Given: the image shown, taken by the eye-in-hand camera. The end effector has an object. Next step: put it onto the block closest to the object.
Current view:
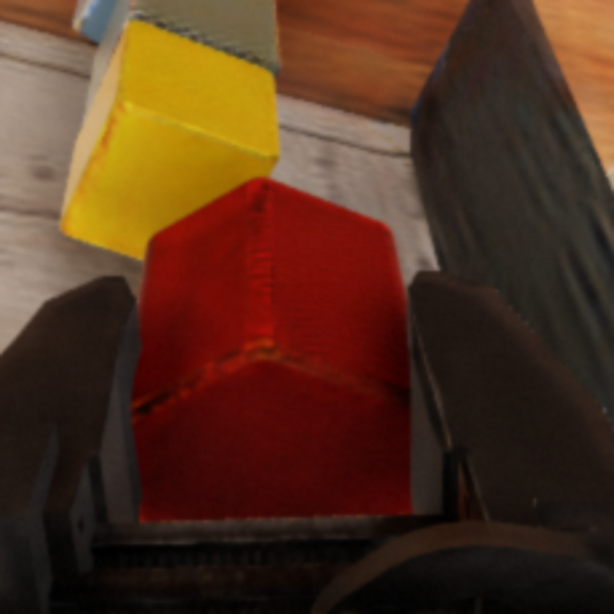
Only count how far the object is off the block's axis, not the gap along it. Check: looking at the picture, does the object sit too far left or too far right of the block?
Too far right
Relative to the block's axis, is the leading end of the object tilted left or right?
Right
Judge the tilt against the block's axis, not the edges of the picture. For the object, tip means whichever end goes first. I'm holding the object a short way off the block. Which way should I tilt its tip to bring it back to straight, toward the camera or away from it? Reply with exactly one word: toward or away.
toward
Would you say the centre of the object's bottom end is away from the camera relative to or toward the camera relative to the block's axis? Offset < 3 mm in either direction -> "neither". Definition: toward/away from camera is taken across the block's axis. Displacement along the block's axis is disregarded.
Away
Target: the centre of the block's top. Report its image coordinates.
x=166, y=199
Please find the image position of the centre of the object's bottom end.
x=273, y=290
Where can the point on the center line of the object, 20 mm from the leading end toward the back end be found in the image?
x=275, y=373
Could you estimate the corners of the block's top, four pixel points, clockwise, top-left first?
x=115, y=103, x=279, y=160, x=210, y=284, x=58, y=236
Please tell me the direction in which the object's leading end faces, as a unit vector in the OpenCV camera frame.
[0.02, -0.51, 0.86]
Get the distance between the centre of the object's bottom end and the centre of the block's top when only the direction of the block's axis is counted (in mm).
17 mm
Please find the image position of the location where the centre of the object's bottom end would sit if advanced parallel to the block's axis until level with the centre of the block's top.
x=268, y=221
